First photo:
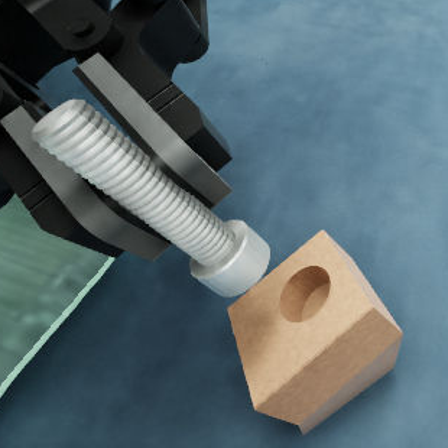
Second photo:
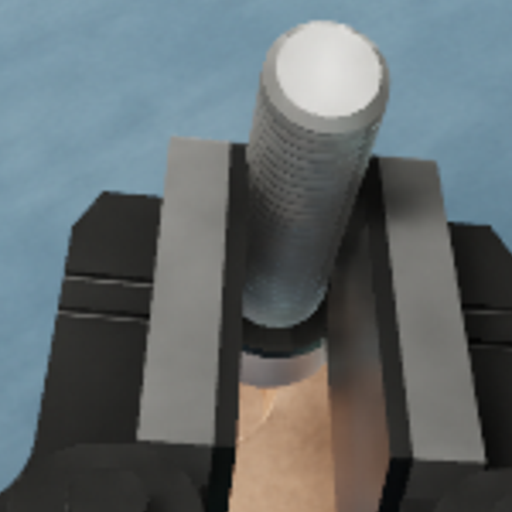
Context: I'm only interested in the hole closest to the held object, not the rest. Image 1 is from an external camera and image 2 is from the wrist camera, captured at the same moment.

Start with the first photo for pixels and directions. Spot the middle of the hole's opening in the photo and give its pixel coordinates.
(304, 292)

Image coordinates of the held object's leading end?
(244, 268)

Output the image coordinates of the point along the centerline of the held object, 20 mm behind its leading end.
(185, 221)

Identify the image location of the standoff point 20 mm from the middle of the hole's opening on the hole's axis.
(258, 258)

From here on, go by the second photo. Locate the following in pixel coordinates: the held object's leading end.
(265, 318)

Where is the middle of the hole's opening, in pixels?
(205, 377)

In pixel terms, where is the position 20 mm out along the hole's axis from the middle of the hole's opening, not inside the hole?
(227, 315)

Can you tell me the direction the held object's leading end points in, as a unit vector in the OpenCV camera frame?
[-0.16, 0.38, 0.91]

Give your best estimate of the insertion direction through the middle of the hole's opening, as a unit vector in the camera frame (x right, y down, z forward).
[-0.21, 0.36, 0.91]

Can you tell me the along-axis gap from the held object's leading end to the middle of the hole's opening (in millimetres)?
20.8

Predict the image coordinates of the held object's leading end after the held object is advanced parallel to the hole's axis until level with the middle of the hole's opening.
(238, 383)

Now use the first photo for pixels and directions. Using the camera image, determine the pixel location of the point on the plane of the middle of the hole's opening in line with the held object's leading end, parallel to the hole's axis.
(294, 303)

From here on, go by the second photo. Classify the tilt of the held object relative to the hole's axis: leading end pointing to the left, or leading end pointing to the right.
right

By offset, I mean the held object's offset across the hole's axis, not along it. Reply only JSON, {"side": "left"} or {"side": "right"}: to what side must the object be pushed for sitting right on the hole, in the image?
{"side": "left"}
